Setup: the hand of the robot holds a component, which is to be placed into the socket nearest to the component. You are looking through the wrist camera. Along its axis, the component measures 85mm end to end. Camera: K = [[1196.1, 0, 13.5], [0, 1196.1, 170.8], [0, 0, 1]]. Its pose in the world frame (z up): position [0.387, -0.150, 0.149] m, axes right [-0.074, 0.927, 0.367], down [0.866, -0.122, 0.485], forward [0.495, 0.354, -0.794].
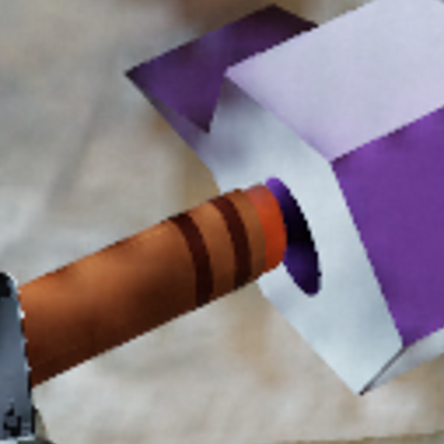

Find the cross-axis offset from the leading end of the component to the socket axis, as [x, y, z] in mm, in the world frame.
[9.5, 3.5, -6.7]
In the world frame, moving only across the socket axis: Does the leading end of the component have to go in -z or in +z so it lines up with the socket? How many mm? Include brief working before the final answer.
Move down in the image ≈ 2.5 mm, along [0.67, 0.25, 0.70]
Move away from the camera ≈ 11.9 mm, along [0.66, 0.24, -0.71]
z: 2.5 × 0.7 + 11.9 × -0.71 = -6.7 mm
So: -z, 6.7 mm
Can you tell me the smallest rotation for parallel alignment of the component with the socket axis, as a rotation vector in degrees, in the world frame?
[4, 2, 6]
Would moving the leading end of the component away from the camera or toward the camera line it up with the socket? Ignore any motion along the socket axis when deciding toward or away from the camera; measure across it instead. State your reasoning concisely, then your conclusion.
Leading end at (269, 224), socket at (291, 237)
Gap along the axis ≈ 5.8 mm
Pushed straight in, it lands at (313, 202)
Its miss has a component of 36.0 px toward the camera
Scale that way ≈ 3.03 px/mm
Offset = 36.0 / 3.03 = 11.9 mm
So: away
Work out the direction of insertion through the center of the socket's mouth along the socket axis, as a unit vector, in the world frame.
[-0.35, 0.94, 0.00]
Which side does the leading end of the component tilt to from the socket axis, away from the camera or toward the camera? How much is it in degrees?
away, 7 deg
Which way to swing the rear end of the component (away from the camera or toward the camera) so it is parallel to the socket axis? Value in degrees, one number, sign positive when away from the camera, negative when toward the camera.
+7
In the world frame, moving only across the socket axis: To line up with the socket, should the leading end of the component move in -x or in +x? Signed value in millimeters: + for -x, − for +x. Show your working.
Move down in the image ≈ 2.5 mm, along [0.67, 0.25, 0.70]
Move away from the camera ≈ 11.9 mm, along [0.66, 0.24, -0.71]
x: 2.5 × 0.67 + 11.9 × 0.66 = 9.5 mm
So: -9.5
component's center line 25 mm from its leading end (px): (74, 315)
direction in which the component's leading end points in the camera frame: [0.89, -0.37, 0.28]
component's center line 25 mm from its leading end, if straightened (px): (70, 321)
